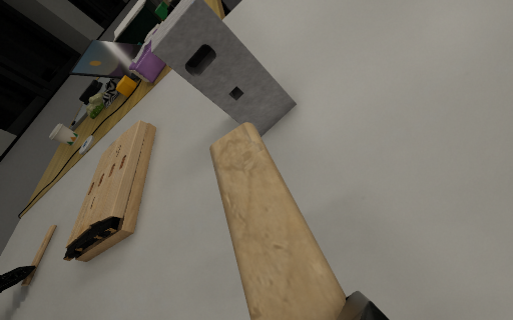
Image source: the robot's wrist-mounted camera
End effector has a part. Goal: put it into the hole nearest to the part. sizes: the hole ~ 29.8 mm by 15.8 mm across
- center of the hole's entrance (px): (200, 61)
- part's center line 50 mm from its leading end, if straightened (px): (266, 221)
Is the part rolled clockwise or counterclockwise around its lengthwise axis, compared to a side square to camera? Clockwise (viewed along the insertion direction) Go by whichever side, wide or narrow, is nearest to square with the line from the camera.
counterclockwise
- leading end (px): (233, 139)
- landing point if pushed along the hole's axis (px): (197, 53)
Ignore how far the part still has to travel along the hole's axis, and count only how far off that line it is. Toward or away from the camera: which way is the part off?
Toward the camera
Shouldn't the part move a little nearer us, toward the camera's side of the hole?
No
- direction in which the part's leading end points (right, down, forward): [-0.27, -0.60, 0.75]
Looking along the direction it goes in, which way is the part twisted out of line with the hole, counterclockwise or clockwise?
It's twisted 12° clockwise out of line.
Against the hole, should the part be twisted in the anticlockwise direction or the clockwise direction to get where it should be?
anticlockwise
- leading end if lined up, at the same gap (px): (236, 149)
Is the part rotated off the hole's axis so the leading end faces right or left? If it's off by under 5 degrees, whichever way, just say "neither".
neither
